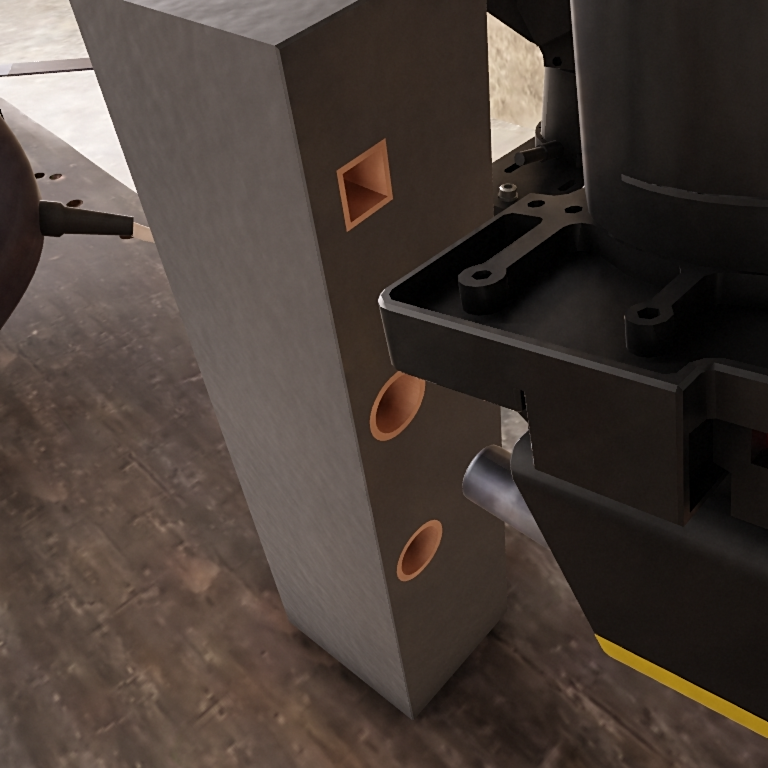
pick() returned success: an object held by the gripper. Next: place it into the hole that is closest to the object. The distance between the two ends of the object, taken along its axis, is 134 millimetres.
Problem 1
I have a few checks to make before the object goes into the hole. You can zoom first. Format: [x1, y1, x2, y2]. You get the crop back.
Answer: [360, 340, 570, 550]
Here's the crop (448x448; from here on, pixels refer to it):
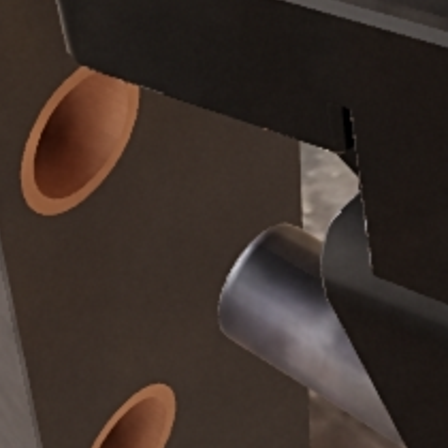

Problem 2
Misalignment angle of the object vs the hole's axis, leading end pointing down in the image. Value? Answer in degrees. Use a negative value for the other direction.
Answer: 0

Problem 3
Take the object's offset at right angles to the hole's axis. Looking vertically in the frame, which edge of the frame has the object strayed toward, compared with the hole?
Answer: The bottom edge

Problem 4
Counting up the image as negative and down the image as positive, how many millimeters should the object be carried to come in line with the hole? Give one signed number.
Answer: -4.2 mm

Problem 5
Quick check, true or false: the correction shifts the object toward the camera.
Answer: True

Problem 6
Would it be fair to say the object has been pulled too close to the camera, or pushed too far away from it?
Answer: pushed

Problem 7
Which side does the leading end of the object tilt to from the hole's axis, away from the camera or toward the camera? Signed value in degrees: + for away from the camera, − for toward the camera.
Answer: -1
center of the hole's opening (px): (81, 135)
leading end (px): (254, 277)
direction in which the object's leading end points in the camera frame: [-0.75, -0.42, 0.52]
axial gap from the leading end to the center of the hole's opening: 0.0245 m
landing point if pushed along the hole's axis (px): (81, 178)
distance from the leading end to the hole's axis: 0.0062 m
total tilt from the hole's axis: 1 degree
